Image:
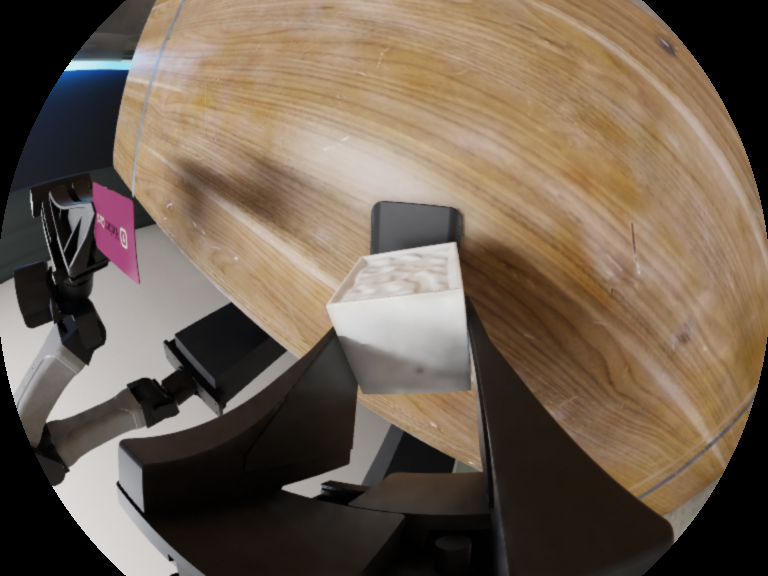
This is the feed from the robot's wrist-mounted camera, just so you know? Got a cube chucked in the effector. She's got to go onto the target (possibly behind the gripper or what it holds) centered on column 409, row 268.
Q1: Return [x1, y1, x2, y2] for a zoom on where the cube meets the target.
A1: [320, 150, 560, 390]
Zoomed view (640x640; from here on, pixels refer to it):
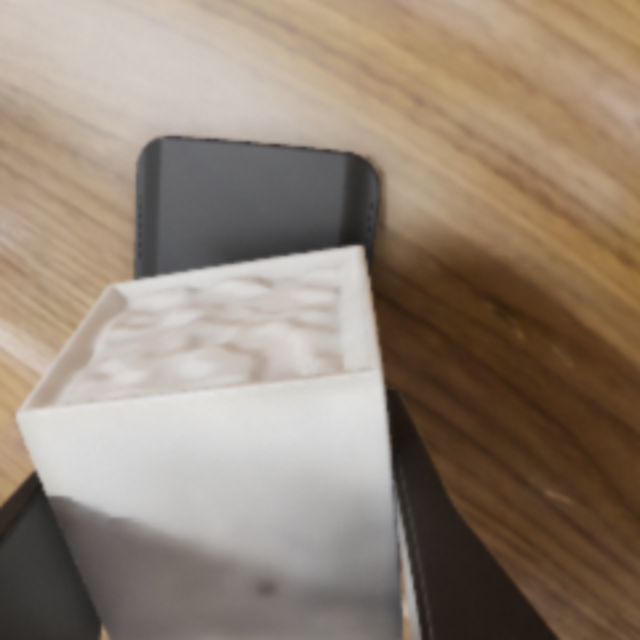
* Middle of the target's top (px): (239, 316)
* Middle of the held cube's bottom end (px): (256, 378)
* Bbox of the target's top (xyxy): [144, 135, 355, 483]
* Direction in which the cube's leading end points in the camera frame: [0.20, -0.47, 0.86]
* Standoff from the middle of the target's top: 34.2 mm
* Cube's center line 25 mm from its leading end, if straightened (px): (223, 428)
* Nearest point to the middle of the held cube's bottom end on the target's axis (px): (198, 361)
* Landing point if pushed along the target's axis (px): (289, 330)

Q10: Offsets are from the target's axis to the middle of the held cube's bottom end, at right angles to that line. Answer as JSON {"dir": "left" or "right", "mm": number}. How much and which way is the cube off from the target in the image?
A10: {"dir": "right", "mm": 13.4}

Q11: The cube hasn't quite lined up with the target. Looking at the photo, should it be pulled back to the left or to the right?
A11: It should be pulled back to the left.

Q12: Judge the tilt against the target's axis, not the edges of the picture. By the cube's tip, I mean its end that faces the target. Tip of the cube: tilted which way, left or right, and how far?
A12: 9.4° to the left

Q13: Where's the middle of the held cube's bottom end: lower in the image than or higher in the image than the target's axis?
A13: Lower

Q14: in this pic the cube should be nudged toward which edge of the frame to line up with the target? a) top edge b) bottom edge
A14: a

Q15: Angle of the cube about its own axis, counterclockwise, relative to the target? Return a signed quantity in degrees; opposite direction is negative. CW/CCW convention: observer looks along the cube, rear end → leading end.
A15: +14.6

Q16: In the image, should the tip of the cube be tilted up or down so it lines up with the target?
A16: down

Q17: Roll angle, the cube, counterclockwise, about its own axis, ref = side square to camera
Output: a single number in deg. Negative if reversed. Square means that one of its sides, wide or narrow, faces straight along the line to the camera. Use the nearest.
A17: +19.9
